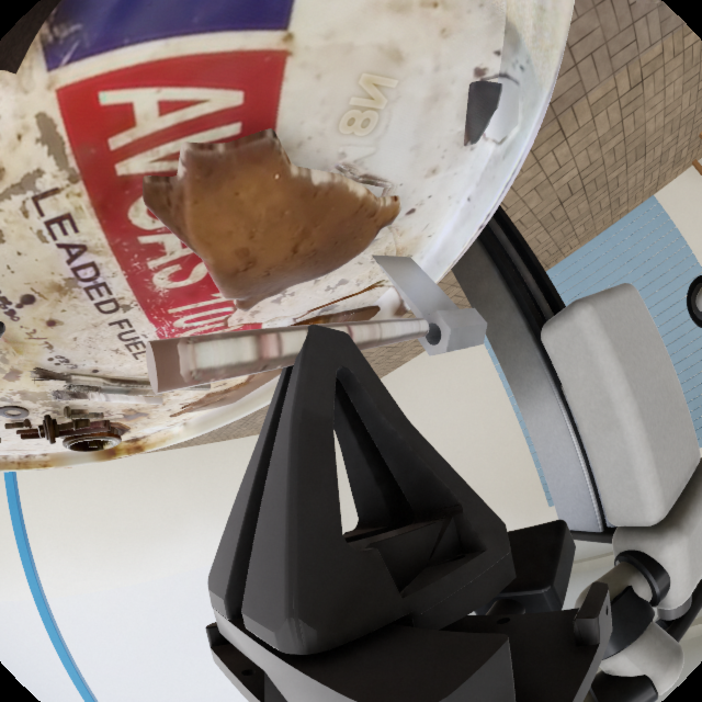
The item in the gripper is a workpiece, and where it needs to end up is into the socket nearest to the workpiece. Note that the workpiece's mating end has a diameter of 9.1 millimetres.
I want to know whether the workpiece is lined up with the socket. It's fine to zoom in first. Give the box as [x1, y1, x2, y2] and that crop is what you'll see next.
[330, 270, 460, 400]
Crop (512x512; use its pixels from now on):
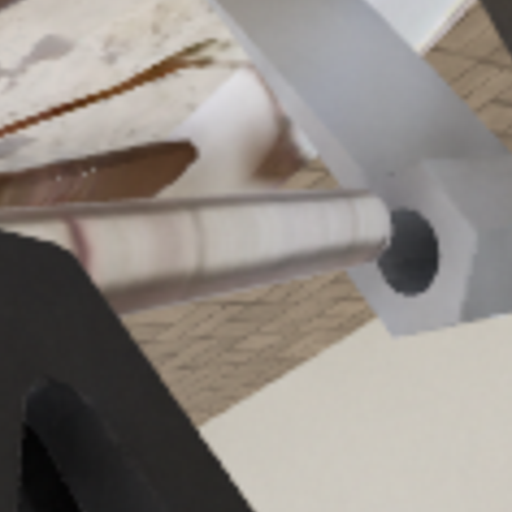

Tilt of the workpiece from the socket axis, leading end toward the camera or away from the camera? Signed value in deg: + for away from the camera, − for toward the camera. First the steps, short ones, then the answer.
If it were straight, the workpiece would be seen about 45° from end-on
It's seen about 32° from end-on
Its rear end leans 45 - 32 = 13° toward the camera, so its leading end points away from the camera
Answer: 13

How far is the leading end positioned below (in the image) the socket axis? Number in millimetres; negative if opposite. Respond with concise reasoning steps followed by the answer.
Leading end at (361,225), socket at (406,252)
Gap along the axis ≈ 4.5 mm
Pushed straight in, it lands at (389,222)
Its miss has a component of 31.9 px up in the image
Scale that way ≈ 8.86 px/mm
Offset = 31.9 / 8.86 = 3.6 mm
Answer: -3.6

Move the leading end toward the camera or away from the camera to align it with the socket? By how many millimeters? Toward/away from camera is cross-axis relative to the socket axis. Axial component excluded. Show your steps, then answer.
Leading end at (361,225), socket at (406,252)
Gap along the axis ≈ 4.5 mm
Pushed straight in, it lands at (389,222)
Its miss has a component of 12.9 px away from the camera
Scale that way ≈ 6.37 px/mm
Offset = 12.9 / 6.37 = 2.0 mm
Answer: 2.0 mm toward
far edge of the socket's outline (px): (374,255)
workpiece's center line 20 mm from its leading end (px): (255,240)
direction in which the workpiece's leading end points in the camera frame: [0.69, -0.13, 0.71]
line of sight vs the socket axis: 44°
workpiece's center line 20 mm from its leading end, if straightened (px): (220,243)
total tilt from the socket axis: 14°
